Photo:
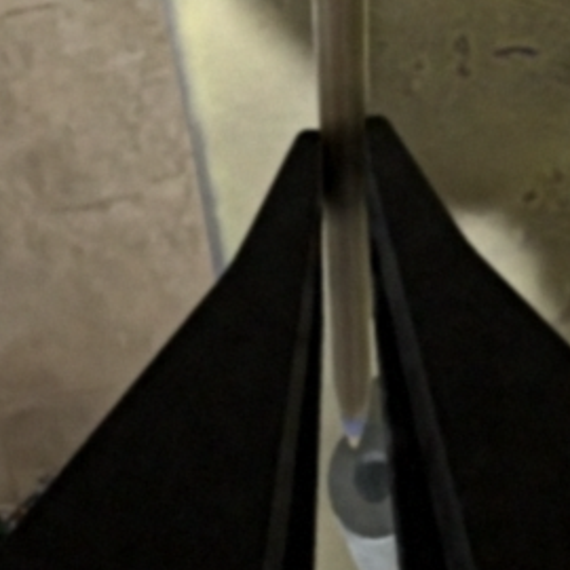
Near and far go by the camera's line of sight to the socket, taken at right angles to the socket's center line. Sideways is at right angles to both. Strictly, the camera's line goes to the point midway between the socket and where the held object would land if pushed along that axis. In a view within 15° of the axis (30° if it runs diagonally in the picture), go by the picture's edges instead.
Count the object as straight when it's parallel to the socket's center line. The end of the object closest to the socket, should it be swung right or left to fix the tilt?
It should be swung right.
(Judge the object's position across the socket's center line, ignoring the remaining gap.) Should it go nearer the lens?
Yes
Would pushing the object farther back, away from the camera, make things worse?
Yes
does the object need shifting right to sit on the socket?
yes
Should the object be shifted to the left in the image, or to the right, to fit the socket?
It should be shifted to the right.
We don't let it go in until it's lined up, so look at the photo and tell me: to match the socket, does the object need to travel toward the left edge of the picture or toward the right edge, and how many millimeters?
Toward the right edge, 1.3 mm
